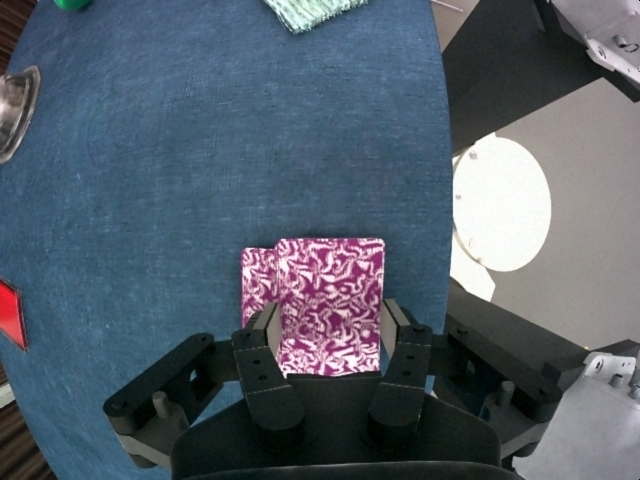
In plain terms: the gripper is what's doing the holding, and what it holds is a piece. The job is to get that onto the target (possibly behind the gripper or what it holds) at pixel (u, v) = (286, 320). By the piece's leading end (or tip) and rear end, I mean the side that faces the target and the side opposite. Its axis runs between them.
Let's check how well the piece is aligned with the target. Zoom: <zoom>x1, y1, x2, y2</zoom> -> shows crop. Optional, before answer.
<zoom>230, 160, 530, 460</zoom>
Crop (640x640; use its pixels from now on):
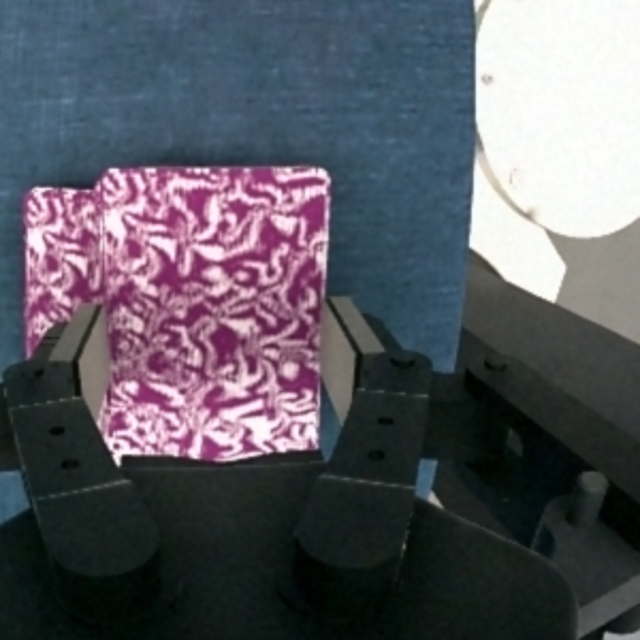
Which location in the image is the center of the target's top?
[120, 342]
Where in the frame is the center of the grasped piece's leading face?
[214, 332]
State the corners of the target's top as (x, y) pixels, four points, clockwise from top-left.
[27, 186], [230, 199], [209, 474], [28, 457]
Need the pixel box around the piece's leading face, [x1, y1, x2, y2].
[93, 167, 320, 465]
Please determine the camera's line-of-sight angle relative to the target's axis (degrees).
21.2 deg
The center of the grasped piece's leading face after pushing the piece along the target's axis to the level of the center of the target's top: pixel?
[213, 318]
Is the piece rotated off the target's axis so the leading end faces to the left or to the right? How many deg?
Left, 1.0 deg
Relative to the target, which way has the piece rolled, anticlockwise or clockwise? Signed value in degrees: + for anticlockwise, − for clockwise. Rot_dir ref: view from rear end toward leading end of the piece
4.2
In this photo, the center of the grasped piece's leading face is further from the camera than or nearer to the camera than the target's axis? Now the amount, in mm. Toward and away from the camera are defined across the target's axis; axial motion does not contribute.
Nearer, 11.5 mm
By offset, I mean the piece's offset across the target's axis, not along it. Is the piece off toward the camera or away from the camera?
toward the camera
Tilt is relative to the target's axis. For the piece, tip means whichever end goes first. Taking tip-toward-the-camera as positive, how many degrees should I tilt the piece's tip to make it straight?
-5.0 degrees
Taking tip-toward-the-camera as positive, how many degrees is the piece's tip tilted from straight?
5.0 degrees
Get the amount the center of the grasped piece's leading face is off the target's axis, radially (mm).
28.1 mm
